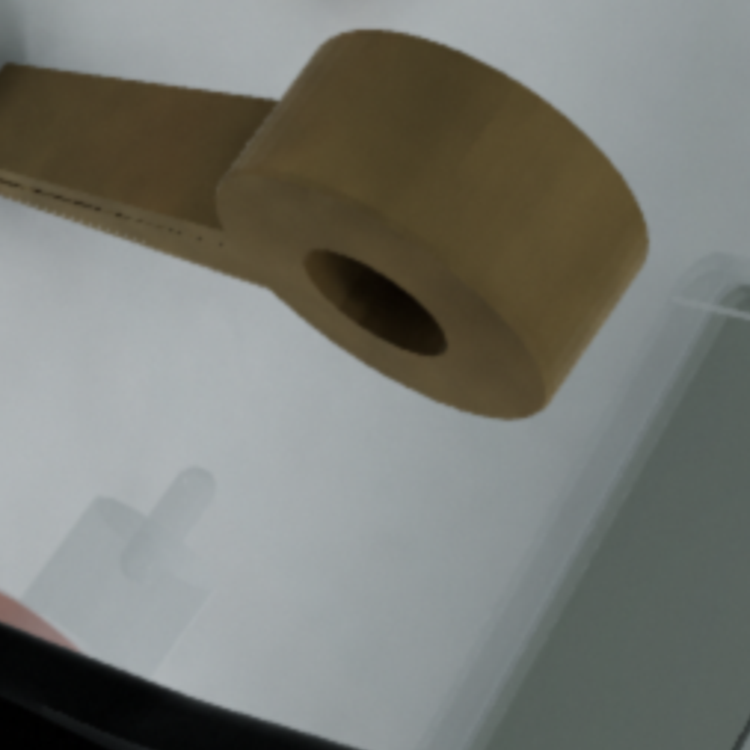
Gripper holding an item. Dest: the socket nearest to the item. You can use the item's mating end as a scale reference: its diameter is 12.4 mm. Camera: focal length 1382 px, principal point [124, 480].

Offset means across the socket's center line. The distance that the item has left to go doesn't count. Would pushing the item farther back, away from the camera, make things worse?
No
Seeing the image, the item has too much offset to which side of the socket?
The left
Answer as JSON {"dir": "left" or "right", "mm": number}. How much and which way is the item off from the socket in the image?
{"dir": "left", "mm": 3.3}
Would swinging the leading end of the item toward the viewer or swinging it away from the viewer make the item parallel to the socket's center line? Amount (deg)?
8° toward
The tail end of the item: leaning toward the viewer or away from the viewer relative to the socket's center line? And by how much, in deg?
8° toward
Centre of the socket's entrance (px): [373, 303]
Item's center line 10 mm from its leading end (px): [138, 565]
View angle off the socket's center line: 71°
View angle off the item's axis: 73°
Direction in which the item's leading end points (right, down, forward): [0.58, -0.77, 0.26]
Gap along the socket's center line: 21.3 mm
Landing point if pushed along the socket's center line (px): [350, 270]
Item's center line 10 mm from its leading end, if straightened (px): [137, 568]
